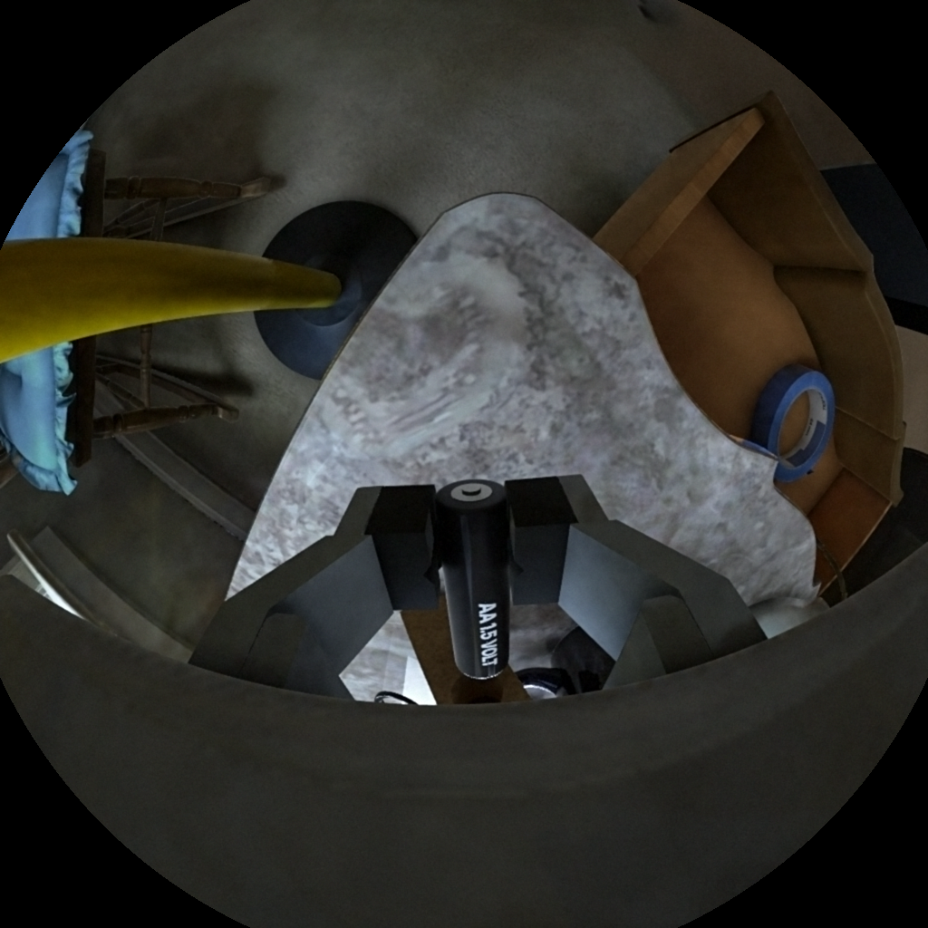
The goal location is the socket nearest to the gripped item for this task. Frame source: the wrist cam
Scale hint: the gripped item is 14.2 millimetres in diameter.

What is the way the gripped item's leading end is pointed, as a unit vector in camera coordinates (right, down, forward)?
[0.07, 0.93, 0.35]

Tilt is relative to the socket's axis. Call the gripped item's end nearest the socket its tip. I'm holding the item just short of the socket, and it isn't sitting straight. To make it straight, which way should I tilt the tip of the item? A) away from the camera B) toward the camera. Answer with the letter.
A

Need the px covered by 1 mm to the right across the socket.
3.0

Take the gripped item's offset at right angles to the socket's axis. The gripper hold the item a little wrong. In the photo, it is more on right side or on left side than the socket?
Right side

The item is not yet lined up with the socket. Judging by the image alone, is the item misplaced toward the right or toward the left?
Toward the right

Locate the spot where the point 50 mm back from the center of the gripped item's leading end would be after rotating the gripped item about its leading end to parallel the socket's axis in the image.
(448, 504)

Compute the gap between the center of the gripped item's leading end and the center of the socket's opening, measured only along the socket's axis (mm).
30 mm

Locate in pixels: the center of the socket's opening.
(476, 692)

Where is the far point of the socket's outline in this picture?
(471, 671)

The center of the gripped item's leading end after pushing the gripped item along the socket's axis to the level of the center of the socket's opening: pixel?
(492, 703)

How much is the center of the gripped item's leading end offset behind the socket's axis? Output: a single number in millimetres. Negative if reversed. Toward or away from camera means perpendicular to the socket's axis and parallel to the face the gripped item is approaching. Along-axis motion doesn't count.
-6

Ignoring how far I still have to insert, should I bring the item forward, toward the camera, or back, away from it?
I should bring it back.
